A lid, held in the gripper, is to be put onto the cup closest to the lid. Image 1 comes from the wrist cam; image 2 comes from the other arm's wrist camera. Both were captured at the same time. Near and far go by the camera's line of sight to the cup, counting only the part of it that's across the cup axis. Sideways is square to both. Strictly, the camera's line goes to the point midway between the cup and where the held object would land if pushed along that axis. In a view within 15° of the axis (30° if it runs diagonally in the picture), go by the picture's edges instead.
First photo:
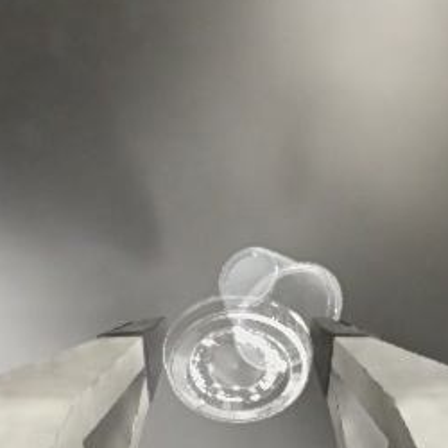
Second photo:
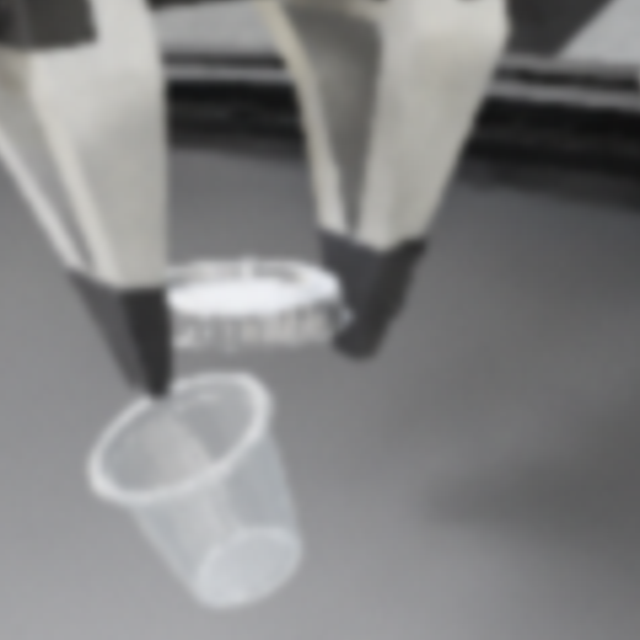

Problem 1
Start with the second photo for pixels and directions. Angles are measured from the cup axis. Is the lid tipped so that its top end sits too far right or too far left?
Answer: right
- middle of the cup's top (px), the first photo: (291, 320)
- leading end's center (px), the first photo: (238, 356)
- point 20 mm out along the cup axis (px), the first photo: (321, 350)
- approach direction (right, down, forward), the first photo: [-0.45, -0.47, 0.76]
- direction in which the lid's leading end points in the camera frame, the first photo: [-0.05, -0.53, 0.85]
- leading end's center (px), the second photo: (241, 318)
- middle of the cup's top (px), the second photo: (177, 433)
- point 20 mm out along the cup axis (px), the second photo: (133, 354)
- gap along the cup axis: 12 mm
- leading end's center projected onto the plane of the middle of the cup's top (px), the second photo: (265, 365)
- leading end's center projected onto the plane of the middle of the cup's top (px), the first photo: (224, 337)

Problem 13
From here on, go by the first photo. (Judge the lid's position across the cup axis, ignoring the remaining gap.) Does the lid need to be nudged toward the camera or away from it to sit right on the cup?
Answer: Away from it

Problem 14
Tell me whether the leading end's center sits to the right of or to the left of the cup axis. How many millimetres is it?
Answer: left, 21 mm
